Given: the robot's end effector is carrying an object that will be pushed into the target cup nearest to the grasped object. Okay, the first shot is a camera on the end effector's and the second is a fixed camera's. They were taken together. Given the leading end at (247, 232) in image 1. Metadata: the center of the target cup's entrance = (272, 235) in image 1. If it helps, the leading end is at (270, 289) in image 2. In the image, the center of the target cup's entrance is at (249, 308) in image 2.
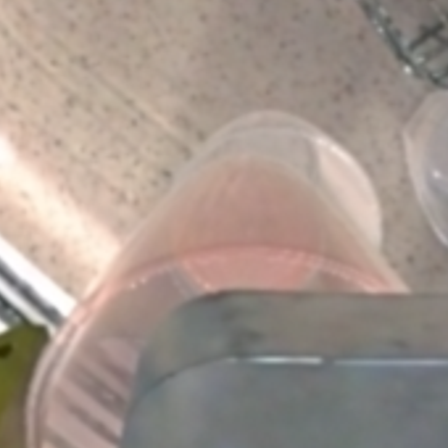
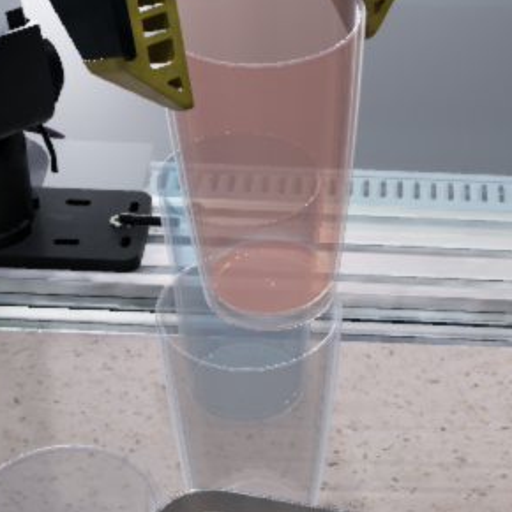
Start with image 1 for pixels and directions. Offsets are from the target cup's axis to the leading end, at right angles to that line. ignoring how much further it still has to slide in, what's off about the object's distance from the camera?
it's too close
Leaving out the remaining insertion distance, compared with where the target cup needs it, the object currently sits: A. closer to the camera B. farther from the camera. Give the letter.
A
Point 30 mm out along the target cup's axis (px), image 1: (273, 261)
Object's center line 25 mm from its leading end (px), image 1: (247, 255)
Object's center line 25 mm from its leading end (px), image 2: (268, 244)
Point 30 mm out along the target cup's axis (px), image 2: (248, 255)
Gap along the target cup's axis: 0.0086 m
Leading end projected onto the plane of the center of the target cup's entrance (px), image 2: (270, 304)
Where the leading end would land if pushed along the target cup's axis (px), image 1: (247, 225)
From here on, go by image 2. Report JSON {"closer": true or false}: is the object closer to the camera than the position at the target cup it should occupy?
{"closer": false}
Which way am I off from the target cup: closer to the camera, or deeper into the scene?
Deeper into the scene.
